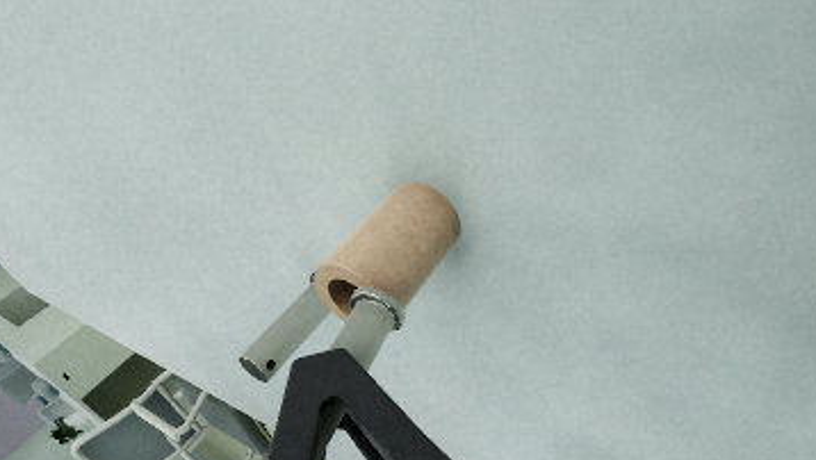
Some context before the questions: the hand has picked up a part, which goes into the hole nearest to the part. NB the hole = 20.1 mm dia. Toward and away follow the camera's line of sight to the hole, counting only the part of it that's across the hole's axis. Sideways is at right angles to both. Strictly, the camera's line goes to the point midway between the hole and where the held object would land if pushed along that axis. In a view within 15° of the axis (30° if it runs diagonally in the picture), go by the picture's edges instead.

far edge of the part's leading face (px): [369, 317]
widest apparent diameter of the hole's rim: 58 px
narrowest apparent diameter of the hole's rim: 28 px
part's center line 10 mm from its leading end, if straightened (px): [360, 329]
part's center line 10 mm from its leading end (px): [364, 332]
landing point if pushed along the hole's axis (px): [389, 294]
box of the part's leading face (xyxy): [353, 286, 406, 325]
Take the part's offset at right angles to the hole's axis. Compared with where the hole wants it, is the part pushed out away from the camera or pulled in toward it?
Pulled in
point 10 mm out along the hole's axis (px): [333, 321]
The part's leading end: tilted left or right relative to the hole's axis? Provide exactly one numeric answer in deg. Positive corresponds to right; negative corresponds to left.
-8
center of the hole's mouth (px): [351, 301]
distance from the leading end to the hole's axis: 21.2 mm
